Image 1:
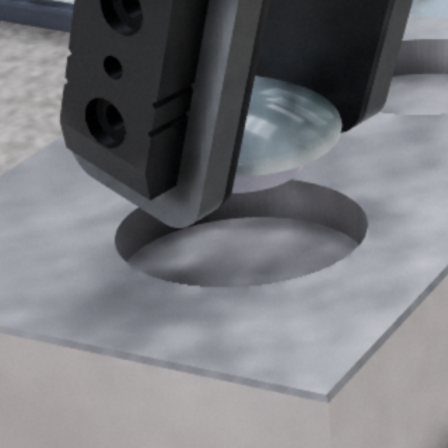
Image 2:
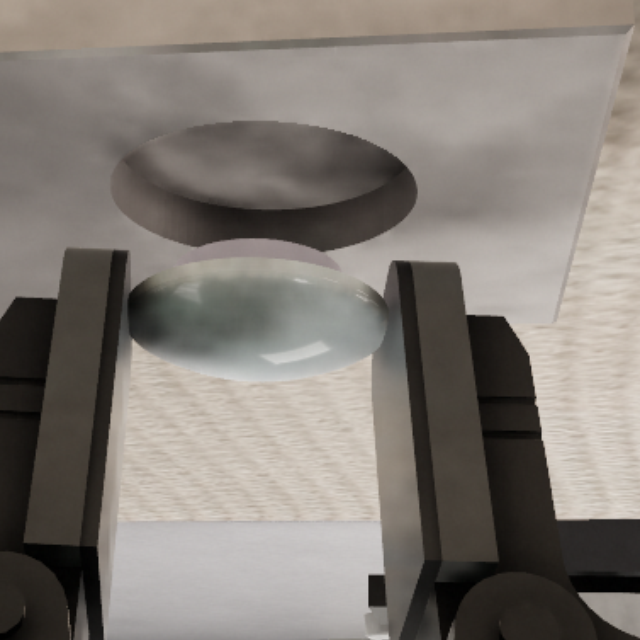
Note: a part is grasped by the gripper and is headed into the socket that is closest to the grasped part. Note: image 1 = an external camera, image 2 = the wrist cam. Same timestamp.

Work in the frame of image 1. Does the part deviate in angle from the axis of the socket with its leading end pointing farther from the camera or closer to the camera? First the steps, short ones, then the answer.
If it were straight, the part would be seen about 67° from end-on
It's seen about 65° from end-on
Its tail end leans 67 - 65 = 2° closer to the camera, so its leading end points farther from the camera
=> Farther

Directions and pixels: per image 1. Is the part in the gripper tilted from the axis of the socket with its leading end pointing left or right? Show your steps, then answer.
Leading end at (233, 162)
10 mm back along its center line: (231, 94)
If it were straight, that would be at (228, 93)
The difference has a component of 3.2 px right
At about 7.48 px/mm, that's 3.2 / 7.48 = 0.4 mm
Its tail end leans asin(0.4 / 10) = 2° that way, so its leading end points left
=> Left
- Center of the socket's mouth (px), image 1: (241, 229)
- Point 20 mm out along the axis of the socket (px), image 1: (231, 93)
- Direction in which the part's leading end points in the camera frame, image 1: [0.00, 0.88, 0.48]
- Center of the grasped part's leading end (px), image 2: (257, 277)
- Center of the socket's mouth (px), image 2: (262, 195)
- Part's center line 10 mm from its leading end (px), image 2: (254, 360)
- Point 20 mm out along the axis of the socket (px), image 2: (257, 361)
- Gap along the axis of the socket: 9.8 mm
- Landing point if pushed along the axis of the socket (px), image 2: (260, 198)
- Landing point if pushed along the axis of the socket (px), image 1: (238, 227)

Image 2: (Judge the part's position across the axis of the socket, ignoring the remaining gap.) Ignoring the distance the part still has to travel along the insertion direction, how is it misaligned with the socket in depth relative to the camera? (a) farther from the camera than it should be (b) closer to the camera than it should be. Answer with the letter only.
a

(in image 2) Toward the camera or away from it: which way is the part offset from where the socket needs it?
Away
